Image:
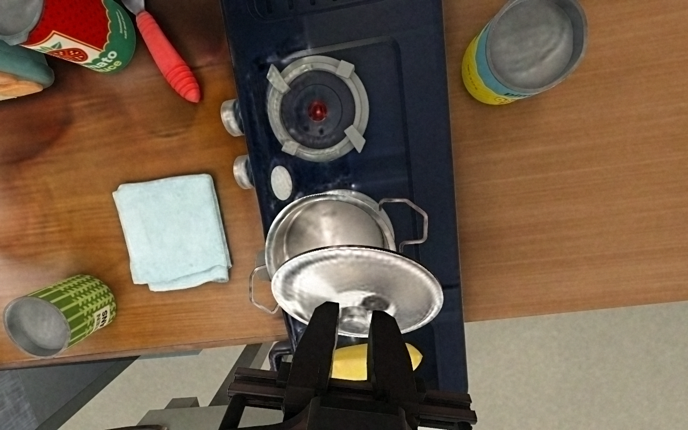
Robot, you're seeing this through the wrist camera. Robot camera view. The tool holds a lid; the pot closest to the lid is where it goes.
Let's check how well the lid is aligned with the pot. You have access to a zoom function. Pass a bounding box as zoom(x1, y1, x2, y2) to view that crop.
zoom(160, 50, 540, 430)
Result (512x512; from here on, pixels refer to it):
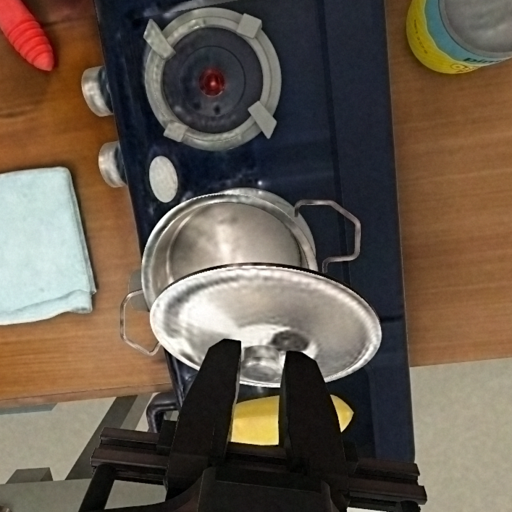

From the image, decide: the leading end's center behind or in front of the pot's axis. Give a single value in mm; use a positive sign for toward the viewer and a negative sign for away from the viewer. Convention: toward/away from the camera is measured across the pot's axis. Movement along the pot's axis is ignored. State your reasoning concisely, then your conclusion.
Leading end at [264, 334], pot at [227, 283]
Gap along the axis ≈ 36.7 mm
Pushed straight on, it lands at [266, 299]
Its miss has a component of 8.8 px away from the viewer
Scale that way ≈ 1.83 px/mm
Offset = 8.8 / 1.83 = 4.8 mm
Answer: -4.8

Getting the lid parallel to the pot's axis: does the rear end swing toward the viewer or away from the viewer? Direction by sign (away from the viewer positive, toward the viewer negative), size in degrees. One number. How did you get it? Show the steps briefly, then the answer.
If it were straight, the lid would be seen about 28° from end-on
It's seen about 60° from end-on
Its rear end leans 60 - 28 = 32° away from the viewer, so its leading end points toward the viewer
Answer: -32

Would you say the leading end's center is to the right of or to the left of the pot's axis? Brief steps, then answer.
Leading end at [264, 334], pot at [227, 283]
Gap along the axis ≈ 36.7 mm
Pushed straight on, it lands at [266, 299]
Its miss has a component of 41.4 px to the right
Scale that way ≈ 1.95 px/mm
Offset = 41.4 / 1.95 = 21.2 mm
Answer: right

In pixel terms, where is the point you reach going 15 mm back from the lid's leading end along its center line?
[261, 368]

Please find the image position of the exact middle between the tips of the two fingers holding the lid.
[261, 360]

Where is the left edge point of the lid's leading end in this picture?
[150, 318]

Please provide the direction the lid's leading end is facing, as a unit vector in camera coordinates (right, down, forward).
[0.09, -0.70, 0.71]

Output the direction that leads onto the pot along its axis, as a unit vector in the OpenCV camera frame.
[0.07, -0.20, 0.98]
